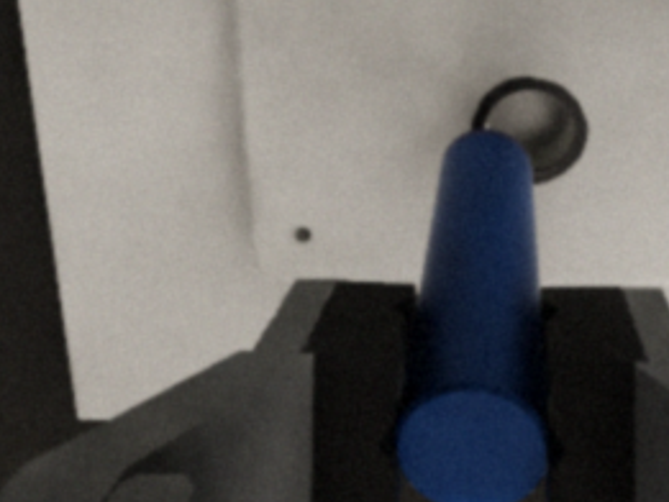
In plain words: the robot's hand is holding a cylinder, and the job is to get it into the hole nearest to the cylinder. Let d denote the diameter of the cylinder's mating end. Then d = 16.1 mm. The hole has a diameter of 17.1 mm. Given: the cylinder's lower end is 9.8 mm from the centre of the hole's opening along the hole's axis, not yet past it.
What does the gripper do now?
Shift the cylinder 8.0 mm right and 1.6 mm toward the camera. Then push it straight in.
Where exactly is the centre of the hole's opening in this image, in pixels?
[529, 131]
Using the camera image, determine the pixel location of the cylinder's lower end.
[486, 169]
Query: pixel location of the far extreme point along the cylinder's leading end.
[487, 210]
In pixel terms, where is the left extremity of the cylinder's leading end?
[440, 169]
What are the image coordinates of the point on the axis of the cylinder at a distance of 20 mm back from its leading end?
[482, 246]
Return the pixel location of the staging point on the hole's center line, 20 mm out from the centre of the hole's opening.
[535, 196]
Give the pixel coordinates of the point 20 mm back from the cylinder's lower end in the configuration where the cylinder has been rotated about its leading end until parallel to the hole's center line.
[483, 247]
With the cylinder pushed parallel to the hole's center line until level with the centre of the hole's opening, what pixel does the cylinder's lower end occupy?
[487, 139]
